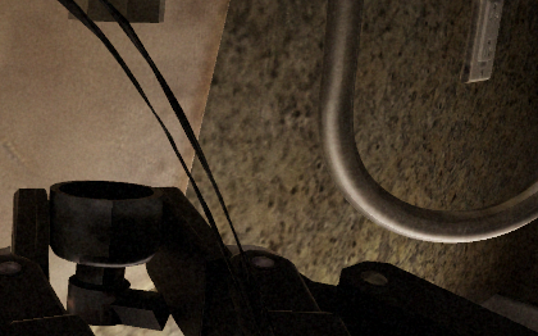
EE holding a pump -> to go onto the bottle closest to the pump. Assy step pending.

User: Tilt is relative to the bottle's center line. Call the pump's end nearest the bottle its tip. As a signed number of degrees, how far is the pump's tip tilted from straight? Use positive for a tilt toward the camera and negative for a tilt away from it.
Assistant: -3°
